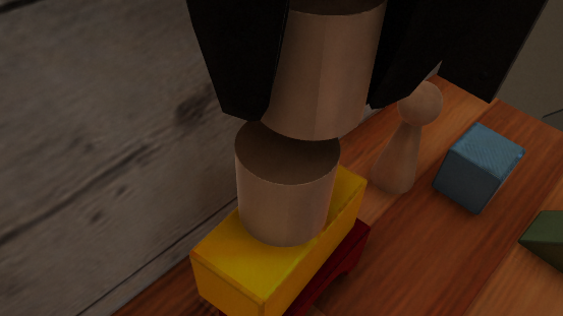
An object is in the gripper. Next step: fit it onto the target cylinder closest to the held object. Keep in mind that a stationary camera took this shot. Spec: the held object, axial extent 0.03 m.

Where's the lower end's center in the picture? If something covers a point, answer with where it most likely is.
[308, 105]

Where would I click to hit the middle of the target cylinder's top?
[288, 144]

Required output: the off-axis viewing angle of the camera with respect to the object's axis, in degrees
54.4°

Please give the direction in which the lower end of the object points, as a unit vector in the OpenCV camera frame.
[-0.08, 0.63, 0.77]

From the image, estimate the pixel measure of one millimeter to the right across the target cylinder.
3.7

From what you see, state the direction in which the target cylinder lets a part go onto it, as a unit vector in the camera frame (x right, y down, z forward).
[-0.11, 0.59, 0.80]

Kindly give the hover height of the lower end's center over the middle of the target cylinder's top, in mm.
8.9 mm

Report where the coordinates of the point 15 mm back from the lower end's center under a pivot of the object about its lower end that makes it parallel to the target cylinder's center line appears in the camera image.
[314, 53]

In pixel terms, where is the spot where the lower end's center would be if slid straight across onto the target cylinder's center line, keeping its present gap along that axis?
[290, 118]

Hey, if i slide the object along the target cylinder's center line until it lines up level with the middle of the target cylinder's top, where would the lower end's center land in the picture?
[305, 130]

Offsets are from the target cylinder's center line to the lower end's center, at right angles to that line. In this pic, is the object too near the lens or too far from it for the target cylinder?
Too far

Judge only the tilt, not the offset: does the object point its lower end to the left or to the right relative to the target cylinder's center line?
right

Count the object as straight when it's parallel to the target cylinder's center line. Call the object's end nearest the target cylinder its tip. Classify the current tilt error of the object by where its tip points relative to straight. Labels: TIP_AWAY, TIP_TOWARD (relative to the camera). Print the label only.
TIP_TOWARD

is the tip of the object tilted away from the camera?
no
